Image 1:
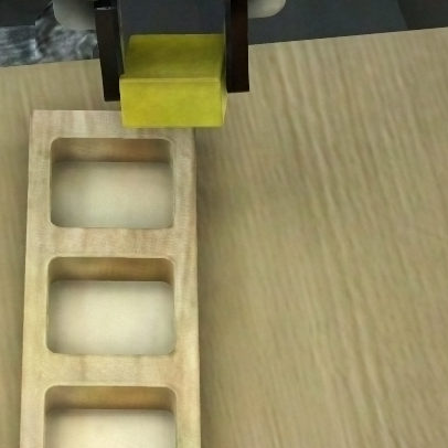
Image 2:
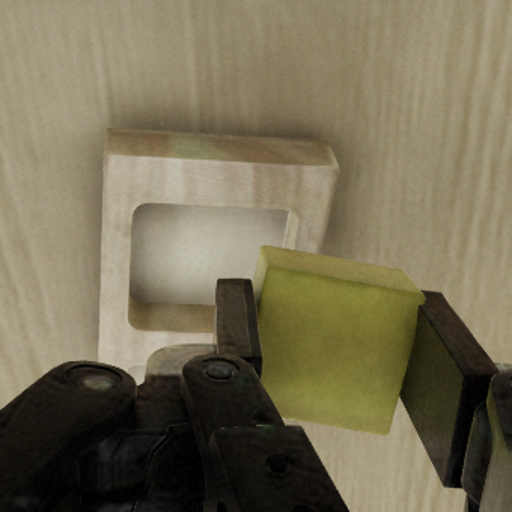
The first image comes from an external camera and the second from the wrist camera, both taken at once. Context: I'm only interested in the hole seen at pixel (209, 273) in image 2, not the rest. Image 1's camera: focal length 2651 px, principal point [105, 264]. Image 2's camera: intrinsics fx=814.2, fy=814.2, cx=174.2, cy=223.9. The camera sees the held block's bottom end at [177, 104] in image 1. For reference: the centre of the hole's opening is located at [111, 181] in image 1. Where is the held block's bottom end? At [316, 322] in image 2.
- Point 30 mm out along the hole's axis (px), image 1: [112, 117]
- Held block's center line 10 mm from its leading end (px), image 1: [175, 76]
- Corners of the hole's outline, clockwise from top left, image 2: [133, 202], [301, 211], [277, 336], [124, 330]
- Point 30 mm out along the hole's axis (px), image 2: [219, 354]
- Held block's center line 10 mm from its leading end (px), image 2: [324, 340]
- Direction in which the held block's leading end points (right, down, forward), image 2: [0.02, -0.25, 0.97]
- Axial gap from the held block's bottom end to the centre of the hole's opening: 28 mm
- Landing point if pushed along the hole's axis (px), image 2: [296, 250]
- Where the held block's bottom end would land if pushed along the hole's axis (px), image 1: [175, 163]
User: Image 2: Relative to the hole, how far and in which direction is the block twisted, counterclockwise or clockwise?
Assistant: It's twisted 6° clockwise.
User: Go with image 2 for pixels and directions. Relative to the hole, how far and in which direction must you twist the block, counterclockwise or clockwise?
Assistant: Twist it 6° counterclockwise.
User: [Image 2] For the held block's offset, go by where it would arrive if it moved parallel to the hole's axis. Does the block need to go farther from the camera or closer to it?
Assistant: Farther from the camera, by 2 mm.
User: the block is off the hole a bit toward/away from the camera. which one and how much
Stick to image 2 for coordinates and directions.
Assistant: toward, 2 mm
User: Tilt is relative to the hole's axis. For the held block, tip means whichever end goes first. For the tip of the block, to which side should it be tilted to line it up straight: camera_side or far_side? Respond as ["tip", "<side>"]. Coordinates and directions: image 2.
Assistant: ["tip", "camera_side"]
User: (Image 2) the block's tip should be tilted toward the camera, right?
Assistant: yes
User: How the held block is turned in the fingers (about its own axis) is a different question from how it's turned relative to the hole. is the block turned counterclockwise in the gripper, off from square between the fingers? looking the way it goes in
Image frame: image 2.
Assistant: no
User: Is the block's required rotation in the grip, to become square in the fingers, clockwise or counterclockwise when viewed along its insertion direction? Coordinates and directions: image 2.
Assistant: Counterclockwise
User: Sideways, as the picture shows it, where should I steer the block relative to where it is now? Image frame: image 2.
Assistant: Further left
